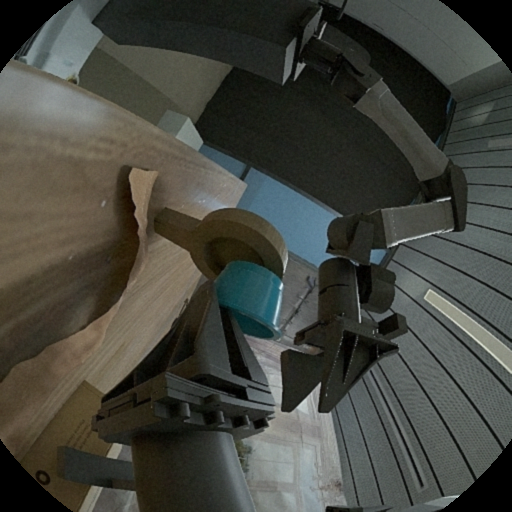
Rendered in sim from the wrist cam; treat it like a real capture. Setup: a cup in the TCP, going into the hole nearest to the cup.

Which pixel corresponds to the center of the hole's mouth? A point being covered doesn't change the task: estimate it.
(233, 263)
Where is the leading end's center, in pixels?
(254, 279)
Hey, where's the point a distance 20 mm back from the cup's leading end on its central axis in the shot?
(245, 298)
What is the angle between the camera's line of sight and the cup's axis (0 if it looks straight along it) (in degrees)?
65
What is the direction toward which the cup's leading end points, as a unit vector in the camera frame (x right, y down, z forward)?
[0.34, -0.79, 0.51]
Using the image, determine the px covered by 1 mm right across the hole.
1.1
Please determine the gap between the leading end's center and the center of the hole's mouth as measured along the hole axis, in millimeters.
8.2
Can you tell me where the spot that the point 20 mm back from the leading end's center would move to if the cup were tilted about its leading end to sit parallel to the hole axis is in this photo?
(247, 296)
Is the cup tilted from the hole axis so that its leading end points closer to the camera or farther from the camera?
Closer
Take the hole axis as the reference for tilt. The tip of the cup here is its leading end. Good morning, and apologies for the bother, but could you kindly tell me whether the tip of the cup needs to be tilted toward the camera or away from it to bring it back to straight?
Away
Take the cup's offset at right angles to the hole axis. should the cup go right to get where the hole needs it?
no
